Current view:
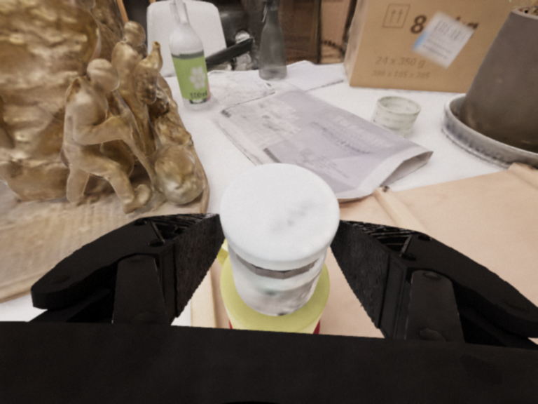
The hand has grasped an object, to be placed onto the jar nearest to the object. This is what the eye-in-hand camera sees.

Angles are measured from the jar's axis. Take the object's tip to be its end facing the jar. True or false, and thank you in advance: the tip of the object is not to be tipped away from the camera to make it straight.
True

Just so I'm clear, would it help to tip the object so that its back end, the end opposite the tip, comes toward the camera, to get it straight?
No
